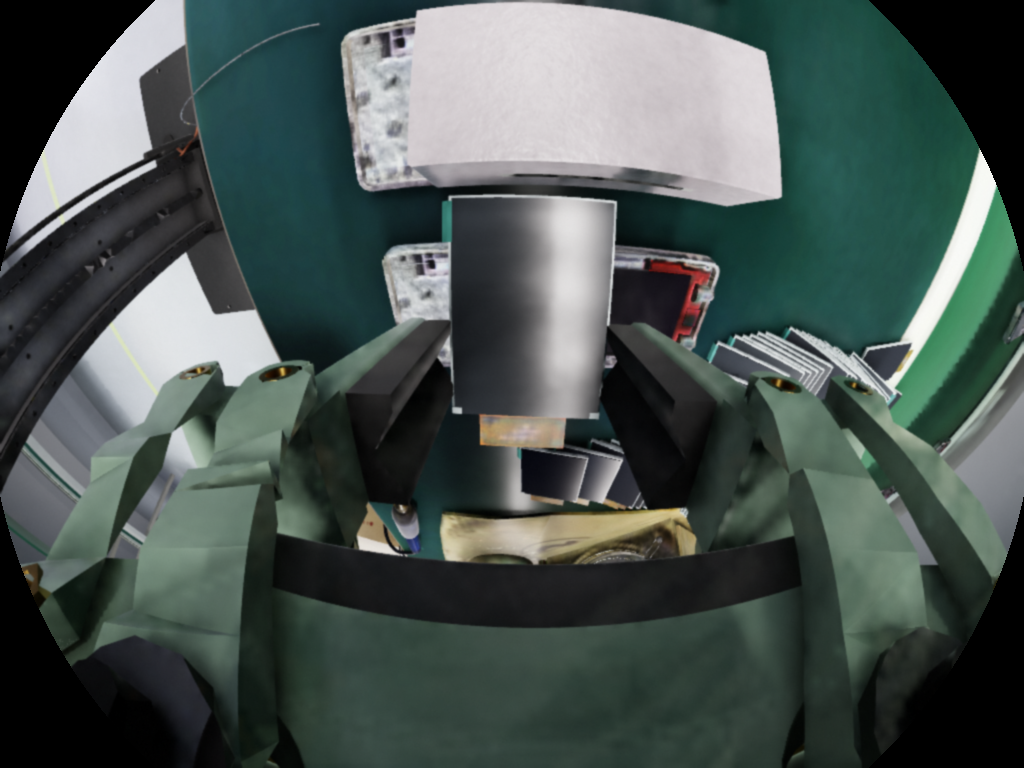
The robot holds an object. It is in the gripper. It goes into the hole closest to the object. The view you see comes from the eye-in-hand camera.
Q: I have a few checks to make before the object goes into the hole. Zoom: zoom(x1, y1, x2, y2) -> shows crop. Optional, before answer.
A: zoom(290, 20, 820, 550)
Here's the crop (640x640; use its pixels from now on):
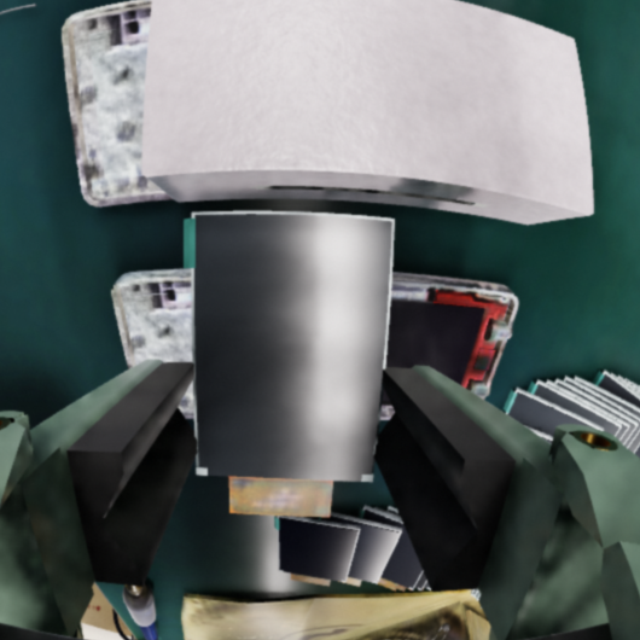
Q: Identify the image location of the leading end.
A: (288, 210)
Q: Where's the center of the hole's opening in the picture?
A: (374, 191)
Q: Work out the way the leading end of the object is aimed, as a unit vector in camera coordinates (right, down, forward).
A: [0.01, -0.93, -0.36]
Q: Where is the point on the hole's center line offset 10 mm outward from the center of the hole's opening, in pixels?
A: (374, 237)
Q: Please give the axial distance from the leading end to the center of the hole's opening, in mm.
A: 4.6 mm
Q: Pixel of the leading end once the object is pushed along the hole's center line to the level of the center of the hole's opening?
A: (288, 189)
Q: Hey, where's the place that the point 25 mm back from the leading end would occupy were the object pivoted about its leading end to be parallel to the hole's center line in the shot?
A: (288, 326)
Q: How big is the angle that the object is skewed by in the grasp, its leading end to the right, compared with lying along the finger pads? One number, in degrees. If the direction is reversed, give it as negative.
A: 0
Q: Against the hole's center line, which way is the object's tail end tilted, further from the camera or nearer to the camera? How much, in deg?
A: Further, 1 degree
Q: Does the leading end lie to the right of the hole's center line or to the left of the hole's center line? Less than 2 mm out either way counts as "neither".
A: Left
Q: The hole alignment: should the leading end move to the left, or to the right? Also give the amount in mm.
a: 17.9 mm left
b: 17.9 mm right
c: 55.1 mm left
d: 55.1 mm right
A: b
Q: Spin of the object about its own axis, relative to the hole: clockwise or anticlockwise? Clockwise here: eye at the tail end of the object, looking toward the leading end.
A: Anticlockwise
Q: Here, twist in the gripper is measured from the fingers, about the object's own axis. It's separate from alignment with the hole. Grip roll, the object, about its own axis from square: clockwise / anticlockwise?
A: Anticlockwise
